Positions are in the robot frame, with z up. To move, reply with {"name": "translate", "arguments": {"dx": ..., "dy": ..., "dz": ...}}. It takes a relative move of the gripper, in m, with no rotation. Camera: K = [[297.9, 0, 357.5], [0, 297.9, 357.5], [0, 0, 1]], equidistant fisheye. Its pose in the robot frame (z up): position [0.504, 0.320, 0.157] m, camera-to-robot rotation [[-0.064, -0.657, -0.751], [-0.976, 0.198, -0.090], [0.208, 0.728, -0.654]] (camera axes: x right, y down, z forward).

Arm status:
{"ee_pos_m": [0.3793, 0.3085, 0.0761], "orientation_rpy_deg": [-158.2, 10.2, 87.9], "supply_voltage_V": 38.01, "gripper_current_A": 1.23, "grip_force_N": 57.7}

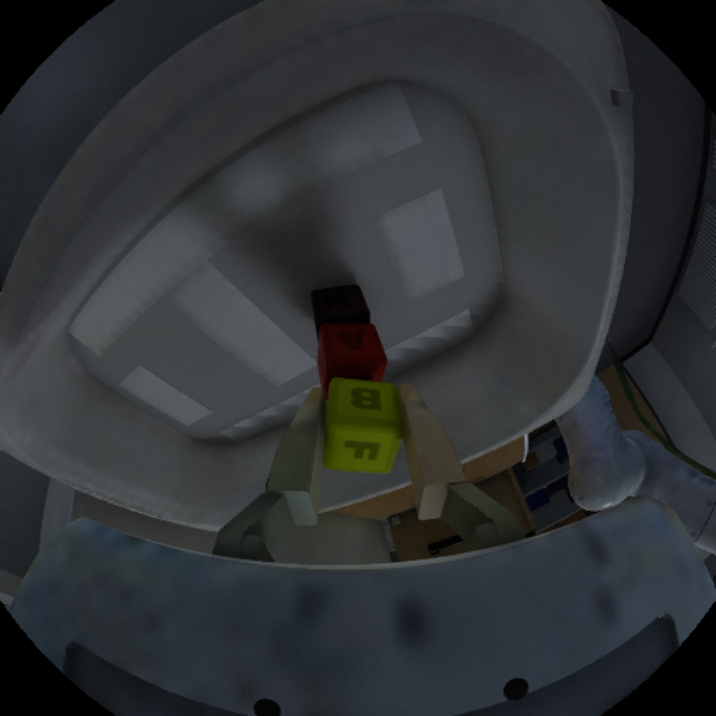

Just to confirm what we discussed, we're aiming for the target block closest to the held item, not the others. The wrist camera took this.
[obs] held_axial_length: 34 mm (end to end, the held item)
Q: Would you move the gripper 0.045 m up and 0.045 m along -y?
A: {"name": "translate", "arguments": {"dx": 0.0000, "dy": -0.0450, "dz": 0.0450}}
